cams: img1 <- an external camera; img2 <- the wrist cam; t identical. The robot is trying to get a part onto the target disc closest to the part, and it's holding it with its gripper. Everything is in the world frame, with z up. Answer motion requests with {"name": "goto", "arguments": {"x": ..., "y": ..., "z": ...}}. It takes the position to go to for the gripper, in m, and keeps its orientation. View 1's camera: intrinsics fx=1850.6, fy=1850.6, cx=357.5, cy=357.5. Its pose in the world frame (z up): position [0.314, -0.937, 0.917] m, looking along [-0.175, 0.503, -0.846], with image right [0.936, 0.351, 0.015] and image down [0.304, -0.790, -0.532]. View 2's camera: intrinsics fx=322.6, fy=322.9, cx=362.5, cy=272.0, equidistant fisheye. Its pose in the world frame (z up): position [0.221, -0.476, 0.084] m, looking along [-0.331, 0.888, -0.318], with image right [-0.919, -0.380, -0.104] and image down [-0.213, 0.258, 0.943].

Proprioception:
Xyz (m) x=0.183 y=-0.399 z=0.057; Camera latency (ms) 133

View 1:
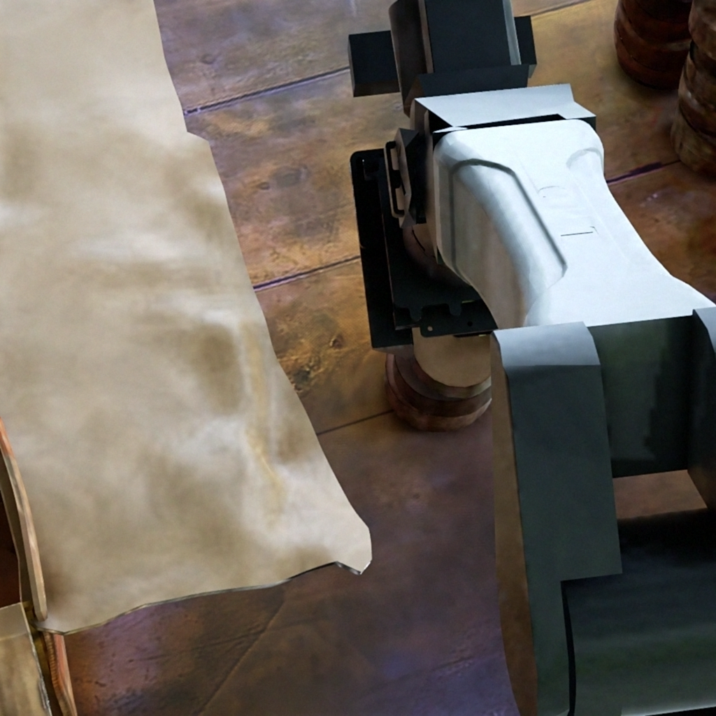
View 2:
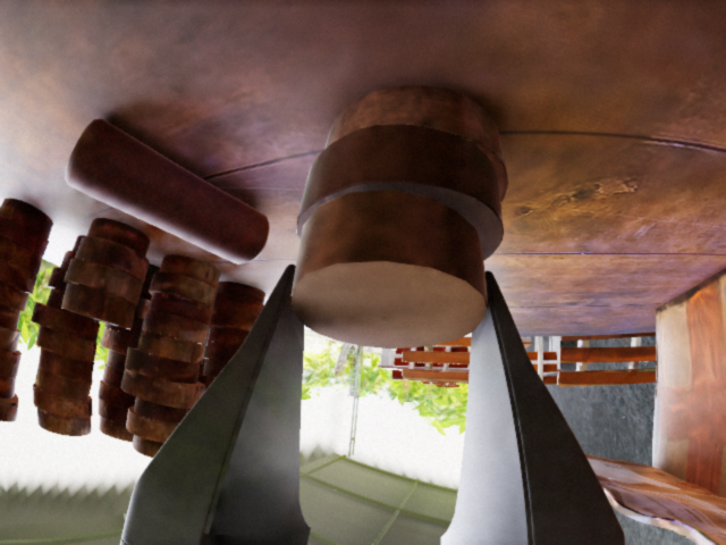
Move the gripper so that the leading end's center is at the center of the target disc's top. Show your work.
Now at x=0.183 y=-0.399 z=0.057
Move by x=-0.006 y=0.004 z=-0.007
x: 0.183 - 0.006 = 0.177
y: -0.399 + 0.004 = -0.395
z: 0.057 - 0.007 = 0.050
=> {"name": "goto", "arguments": {"x": 0.177, "y": -0.395, "z": 0.050}}
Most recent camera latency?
133 ms
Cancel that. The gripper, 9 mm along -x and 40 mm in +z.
{"name": "goto", "arguments": {"x": 0.174, "y": -0.399, "z": 0.097}}
